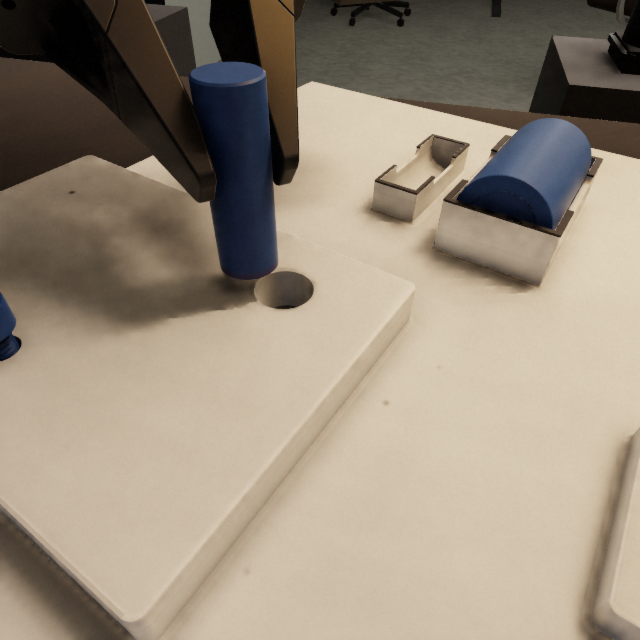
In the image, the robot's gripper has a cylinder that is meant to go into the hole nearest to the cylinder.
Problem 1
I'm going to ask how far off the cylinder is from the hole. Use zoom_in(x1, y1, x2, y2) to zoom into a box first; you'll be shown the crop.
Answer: zoom_in(150, 40, 460, 350)
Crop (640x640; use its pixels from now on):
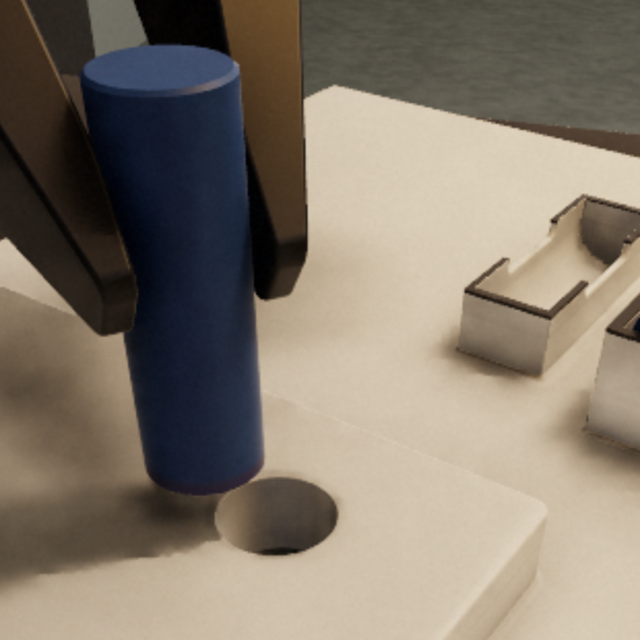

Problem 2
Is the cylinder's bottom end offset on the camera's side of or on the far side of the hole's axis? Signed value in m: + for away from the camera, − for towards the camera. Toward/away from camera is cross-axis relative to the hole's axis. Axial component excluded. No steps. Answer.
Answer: 0.0027

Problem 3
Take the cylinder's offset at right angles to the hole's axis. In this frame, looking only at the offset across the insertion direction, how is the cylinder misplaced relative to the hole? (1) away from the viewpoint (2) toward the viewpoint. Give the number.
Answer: 1

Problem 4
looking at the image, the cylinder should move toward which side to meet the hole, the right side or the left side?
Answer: the right side

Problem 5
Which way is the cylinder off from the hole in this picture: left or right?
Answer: left

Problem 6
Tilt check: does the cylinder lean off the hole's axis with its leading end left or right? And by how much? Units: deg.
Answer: 0.6° right

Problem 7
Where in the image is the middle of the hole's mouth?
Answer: (276, 514)

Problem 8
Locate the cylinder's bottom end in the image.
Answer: (205, 461)

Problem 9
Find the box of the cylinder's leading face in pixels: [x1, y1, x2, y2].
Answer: [145, 427, 265, 498]

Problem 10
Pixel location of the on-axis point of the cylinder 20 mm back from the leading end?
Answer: (189, 326)

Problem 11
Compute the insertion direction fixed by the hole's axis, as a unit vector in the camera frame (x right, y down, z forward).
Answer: [-0.02, 0.73, 0.69]

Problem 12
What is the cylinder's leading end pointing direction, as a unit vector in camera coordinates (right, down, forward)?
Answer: [0.00, 0.73, 0.68]

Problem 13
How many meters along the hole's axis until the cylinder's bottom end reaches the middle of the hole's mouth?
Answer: 0.0078 m

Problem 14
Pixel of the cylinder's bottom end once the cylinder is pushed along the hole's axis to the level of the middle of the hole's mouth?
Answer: (210, 506)

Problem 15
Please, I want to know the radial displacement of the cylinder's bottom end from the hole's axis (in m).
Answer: 0.0094
